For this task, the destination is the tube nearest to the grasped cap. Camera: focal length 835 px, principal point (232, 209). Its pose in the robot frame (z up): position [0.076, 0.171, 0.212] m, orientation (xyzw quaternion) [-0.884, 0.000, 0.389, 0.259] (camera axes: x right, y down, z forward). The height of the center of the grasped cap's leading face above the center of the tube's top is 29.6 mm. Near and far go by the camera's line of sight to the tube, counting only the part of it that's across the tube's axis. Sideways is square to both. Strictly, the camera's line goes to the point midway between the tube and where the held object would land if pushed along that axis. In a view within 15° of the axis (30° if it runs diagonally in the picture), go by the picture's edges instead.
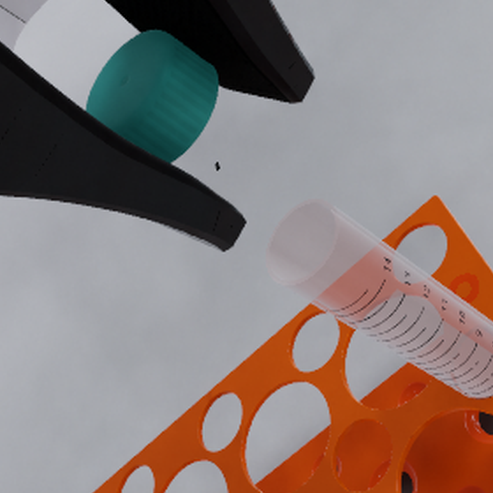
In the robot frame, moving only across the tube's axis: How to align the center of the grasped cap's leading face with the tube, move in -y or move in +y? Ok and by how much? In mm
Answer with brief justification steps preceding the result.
Move down in the image ≈ 4.9 mm, along [-0.59, -0.81, 0.00]
Move away from the camera ≈ -10.1 mm, along [-0.81, 0.59, 0.00]
y: 4.9 × -0.81 + -10.1 × 0.59 = -9.9 mm
Answer: -y, 9.9 mm

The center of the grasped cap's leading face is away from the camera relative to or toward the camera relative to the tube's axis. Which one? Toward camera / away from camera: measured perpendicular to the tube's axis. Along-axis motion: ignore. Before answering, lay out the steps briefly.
Leading end at (171, 115), tube at (301, 240)
Gap along the axis ≈ 29.6 mm
Pushed straight on, it lands at (288, 198)
Its miss has a component of 34.6 px away from the camera
Scale that way ≈ 3.43 px/mm
Offset = 34.6 / 3.43 = 10.1 mm
Answer: Away

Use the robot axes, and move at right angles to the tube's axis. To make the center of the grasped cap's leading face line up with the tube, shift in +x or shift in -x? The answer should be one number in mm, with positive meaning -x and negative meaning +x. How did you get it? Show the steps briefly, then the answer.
Move down in the image ≈ 4.9 mm, along [-0.59, -0.81, 0.00]
Move away from the camera ≈ -10.1 mm, along [-0.81, 0.59, 0.00]
x: 4.9 × -0.59 + -10.1 × -0.81 = 5.3 mm
Answer: -5.3

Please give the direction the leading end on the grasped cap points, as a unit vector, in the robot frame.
[-0.05, 0.04, -1.00]

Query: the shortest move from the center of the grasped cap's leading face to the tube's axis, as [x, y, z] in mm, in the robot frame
[5.3, -9.9, 0.0]

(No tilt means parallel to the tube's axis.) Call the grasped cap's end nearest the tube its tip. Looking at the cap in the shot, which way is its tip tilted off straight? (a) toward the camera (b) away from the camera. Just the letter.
b

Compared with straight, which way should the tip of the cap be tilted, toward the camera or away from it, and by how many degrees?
Toward the camera, 4°

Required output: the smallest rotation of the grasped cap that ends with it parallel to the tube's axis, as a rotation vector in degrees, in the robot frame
[-2, -3, 0]

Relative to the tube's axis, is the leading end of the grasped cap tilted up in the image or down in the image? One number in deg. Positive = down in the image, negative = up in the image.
0
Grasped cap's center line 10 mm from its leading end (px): (127, 83)
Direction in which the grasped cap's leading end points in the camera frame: [0.66, 0.44, 0.61]
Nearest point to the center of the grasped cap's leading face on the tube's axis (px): (178, 157)
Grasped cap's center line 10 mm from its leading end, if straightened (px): (125, 82)
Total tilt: 4°
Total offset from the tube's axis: 11.2 mm
